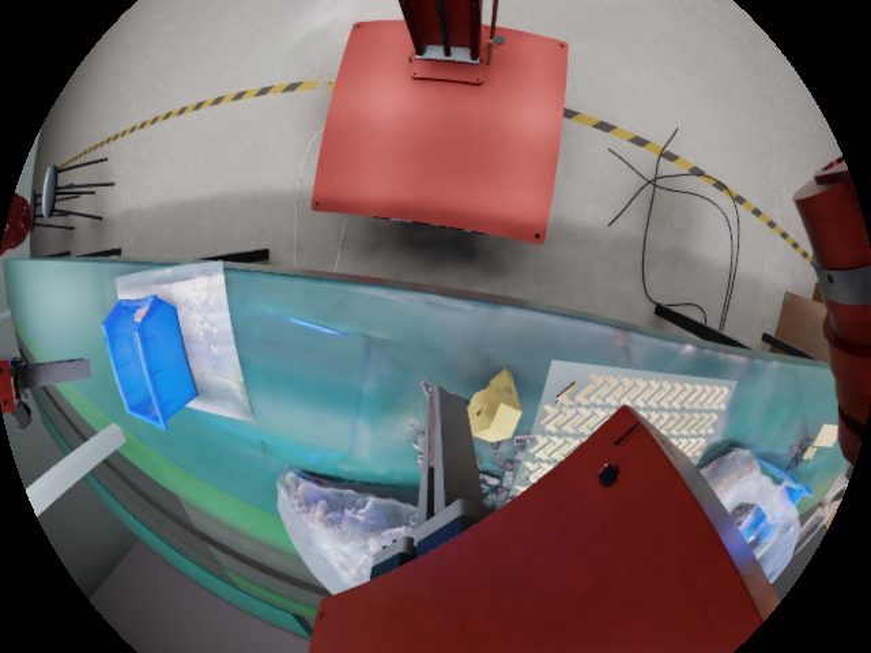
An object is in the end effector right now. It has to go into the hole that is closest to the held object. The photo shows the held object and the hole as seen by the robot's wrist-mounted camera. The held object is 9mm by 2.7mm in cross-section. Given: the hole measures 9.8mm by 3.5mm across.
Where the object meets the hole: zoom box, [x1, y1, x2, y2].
[410, 370, 550, 510]
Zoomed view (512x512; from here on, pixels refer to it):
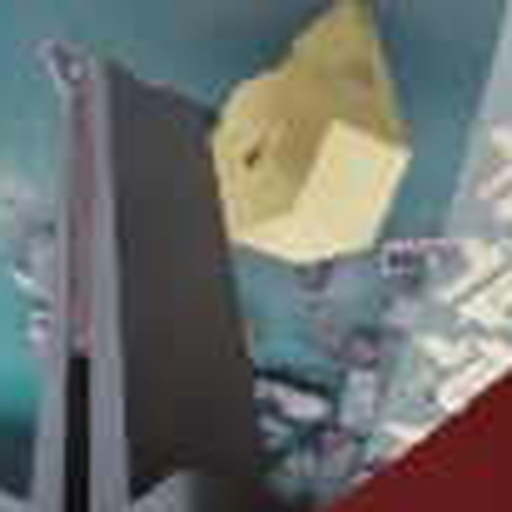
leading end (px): (202, 134)
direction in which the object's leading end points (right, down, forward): [0.80, 0.45, 0.40]
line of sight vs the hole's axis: 53 degrees
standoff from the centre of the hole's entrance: 14.3 mm
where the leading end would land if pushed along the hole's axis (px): (264, 160)
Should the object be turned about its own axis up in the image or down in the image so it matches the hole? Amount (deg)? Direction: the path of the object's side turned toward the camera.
Can't tell exactly from this view: somewhere between 23 degrees up and 15 degrees down. A closer look or another angle would help.
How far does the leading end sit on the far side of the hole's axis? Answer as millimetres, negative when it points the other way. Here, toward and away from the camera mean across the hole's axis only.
-1.8
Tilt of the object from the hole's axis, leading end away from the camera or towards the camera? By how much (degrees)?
Hard to tell from this view: somewhere between 11 degrees towards and 18 degrees away. I'd look again from closer, or from another side.
